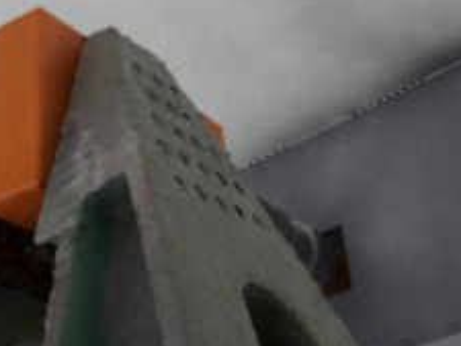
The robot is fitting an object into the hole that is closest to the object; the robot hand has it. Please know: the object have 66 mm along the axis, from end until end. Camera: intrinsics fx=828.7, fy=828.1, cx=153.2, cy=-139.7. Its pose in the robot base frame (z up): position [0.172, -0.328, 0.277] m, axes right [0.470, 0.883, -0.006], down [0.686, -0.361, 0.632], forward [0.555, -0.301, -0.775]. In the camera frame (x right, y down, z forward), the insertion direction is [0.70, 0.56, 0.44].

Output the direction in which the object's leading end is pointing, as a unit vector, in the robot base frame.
[0.98, 0.12, -0.14]
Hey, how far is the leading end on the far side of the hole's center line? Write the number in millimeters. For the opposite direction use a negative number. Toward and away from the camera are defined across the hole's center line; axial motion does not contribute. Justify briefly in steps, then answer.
Leading end at (312, 261), hole at (321, 265)
Gap along the axis ≈ 2.5 mm
Pushed straight in, it lands at (322, 267)
Its miss has a component of 2.2 px to the near side
Scale that way ≈ 5.45 px/mm
Offset = 2.2 / 5.45 = 0.4 mm
So: -0.4
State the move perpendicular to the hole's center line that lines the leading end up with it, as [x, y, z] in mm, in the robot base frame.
[0.1, -0.2, -0.3]
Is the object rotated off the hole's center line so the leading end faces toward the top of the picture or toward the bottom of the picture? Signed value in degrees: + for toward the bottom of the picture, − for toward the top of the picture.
-1
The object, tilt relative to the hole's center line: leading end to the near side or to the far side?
far side
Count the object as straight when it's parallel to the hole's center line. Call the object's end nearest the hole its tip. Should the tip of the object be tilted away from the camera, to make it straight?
No
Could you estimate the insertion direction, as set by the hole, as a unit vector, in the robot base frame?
[0.96, 0.29, 0.01]
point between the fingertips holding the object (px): (79, 72)
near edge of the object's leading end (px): (335, 274)
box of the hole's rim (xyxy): [292, 224, 352, 308]
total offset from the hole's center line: 0.4 mm
